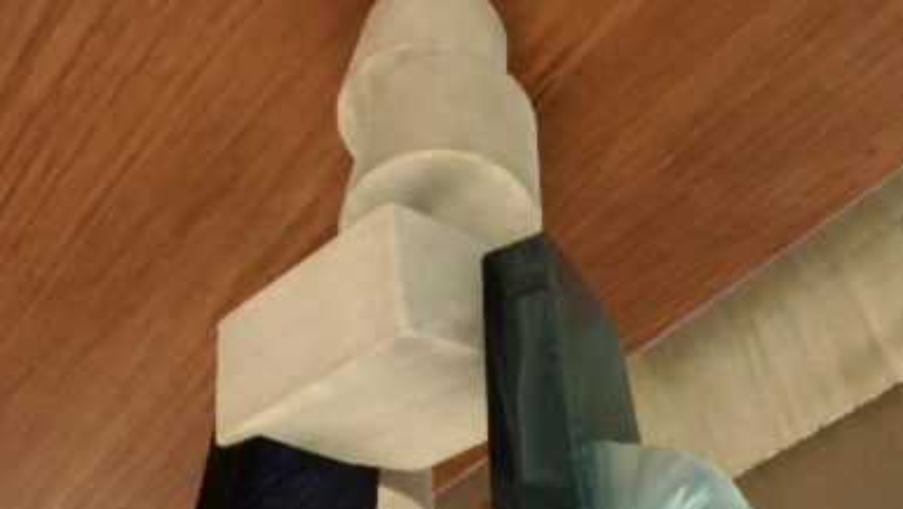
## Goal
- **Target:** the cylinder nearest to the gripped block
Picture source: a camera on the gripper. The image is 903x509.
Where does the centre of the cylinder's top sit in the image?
x=441, y=240

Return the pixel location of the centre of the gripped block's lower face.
x=398, y=297

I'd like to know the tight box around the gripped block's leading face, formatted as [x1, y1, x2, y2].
[213, 194, 572, 367]

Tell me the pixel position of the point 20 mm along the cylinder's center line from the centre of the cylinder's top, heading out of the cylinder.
x=428, y=344

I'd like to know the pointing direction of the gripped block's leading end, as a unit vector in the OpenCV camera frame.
[-0.17, -0.82, 0.54]

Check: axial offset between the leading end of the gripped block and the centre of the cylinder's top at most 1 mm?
no

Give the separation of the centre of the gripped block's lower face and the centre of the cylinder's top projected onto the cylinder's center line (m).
0.0183

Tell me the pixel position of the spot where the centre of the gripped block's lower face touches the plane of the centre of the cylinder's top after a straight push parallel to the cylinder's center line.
x=414, y=204

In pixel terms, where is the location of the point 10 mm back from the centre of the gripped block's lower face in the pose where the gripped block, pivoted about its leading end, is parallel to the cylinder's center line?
x=387, y=361

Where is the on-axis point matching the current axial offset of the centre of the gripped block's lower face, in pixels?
x=429, y=334

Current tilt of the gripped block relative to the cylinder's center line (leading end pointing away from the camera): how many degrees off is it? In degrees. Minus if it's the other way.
-18

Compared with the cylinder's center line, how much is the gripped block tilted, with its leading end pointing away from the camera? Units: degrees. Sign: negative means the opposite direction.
-18

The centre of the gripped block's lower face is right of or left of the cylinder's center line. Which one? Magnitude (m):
0.0043 m left

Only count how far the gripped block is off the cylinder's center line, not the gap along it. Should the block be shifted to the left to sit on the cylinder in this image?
No

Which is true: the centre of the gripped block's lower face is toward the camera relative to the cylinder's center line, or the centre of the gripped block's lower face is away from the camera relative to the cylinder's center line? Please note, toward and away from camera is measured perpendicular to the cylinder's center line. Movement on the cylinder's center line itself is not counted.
toward

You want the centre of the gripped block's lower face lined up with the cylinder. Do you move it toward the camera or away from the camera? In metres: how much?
0.0054 m away

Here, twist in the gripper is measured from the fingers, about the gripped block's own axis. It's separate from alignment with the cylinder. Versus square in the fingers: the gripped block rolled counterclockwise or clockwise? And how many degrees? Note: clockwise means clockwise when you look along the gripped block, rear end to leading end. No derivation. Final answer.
15 deg counterclockwise

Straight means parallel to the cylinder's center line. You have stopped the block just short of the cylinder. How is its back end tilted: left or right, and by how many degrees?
Right, 13°

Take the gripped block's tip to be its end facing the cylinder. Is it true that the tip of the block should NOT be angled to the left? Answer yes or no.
yes
